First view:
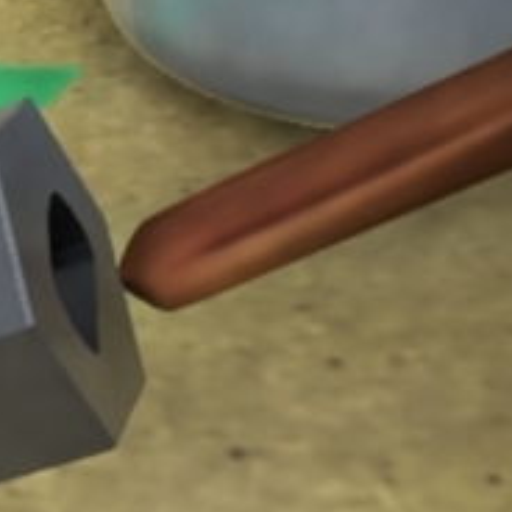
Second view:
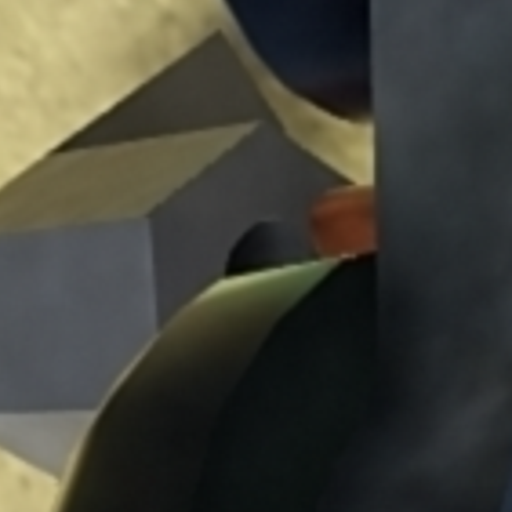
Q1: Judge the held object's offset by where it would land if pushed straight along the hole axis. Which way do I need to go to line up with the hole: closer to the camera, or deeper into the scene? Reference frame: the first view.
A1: Closer to the camera.

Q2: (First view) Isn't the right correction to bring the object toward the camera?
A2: Yes

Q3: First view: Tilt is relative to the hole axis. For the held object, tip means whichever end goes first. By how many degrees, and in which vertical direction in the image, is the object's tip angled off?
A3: 5° down

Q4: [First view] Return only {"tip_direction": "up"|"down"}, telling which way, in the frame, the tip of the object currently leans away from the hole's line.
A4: {"tip_direction": "down"}

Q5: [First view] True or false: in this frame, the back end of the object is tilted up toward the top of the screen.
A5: True

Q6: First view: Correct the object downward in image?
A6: No

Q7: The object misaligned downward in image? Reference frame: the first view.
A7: Yes

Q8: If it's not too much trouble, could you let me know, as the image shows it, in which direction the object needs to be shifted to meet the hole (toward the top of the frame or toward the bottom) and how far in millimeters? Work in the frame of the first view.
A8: Toward the top of the frame, 2.9 mm
